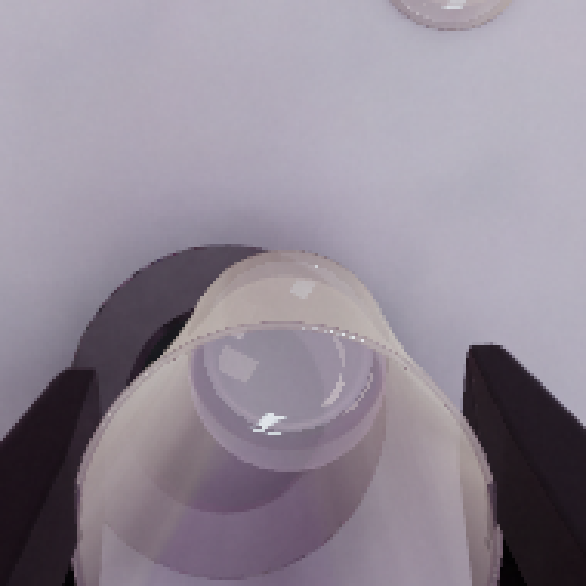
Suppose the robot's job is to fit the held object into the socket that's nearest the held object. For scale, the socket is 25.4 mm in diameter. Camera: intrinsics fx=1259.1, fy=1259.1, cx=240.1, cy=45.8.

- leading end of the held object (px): [287, 346]
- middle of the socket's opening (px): [224, 406]
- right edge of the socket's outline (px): [325, 406]
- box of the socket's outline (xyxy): [123, 303, 325, 513]
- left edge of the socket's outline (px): [123, 406]
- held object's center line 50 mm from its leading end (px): [281, 512]
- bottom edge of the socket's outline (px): [224, 513]
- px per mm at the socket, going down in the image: 8.3
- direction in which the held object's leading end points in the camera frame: [0.05, -0.03, 1.00]
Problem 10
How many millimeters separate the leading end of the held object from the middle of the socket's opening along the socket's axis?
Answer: Can't tell exactly from nearly end-on: roughly 0 to 18 mm. A look from the side would help.
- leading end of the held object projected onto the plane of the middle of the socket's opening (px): [288, 348]
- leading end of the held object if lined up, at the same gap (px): [219, 408]
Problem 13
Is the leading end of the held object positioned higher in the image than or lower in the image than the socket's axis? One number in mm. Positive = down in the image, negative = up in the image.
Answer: -7.1
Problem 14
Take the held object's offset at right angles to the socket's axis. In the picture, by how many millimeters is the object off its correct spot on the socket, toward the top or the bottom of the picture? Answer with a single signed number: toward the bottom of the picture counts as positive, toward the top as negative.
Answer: -7.1 mm
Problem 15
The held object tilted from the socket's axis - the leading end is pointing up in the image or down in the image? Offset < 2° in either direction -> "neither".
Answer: up
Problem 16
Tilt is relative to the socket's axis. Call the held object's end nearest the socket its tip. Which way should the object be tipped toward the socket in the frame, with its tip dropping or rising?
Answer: dropping
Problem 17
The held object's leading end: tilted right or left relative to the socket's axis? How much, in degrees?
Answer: 0°
